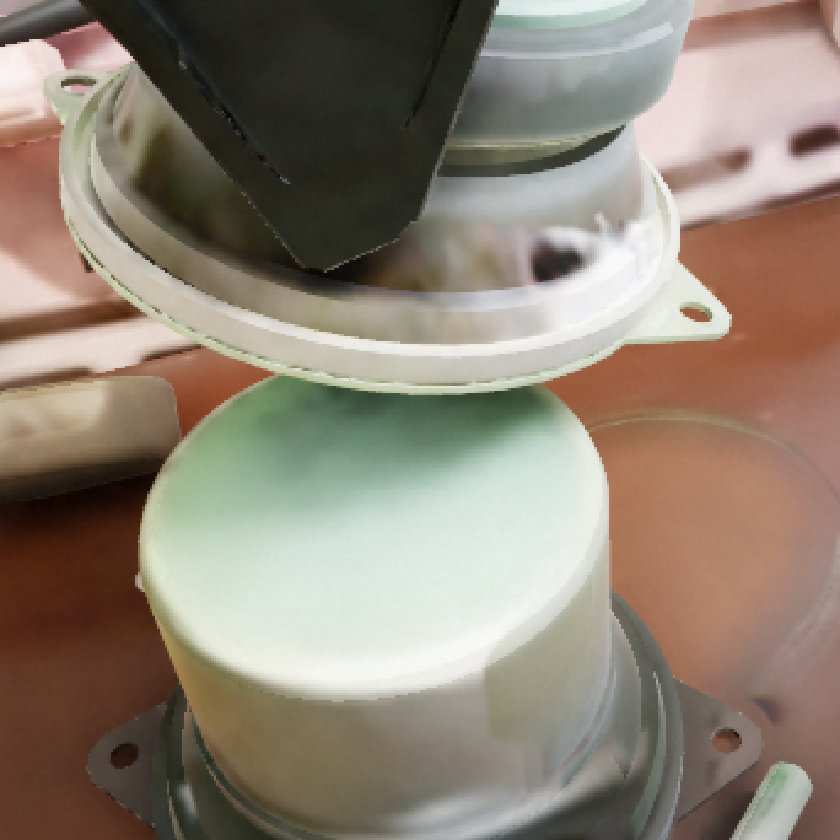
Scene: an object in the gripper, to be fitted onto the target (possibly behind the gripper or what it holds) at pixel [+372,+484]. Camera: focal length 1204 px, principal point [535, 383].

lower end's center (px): [380, 201]
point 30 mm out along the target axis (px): [333, 279]
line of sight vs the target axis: 45.7 degrees
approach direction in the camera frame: [0.05, 0.76, 0.65]
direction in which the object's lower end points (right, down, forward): [-0.20, 0.76, 0.61]
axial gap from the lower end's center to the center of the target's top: 21 mm
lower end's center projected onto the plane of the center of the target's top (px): [400, 329]
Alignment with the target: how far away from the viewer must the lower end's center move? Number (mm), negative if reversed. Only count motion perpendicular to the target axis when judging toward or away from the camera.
-29
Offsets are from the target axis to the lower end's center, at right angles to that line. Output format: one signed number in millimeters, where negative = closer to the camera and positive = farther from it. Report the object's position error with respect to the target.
29
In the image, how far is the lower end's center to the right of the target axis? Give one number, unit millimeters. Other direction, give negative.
+7
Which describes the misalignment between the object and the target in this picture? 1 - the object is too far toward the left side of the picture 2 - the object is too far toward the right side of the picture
2
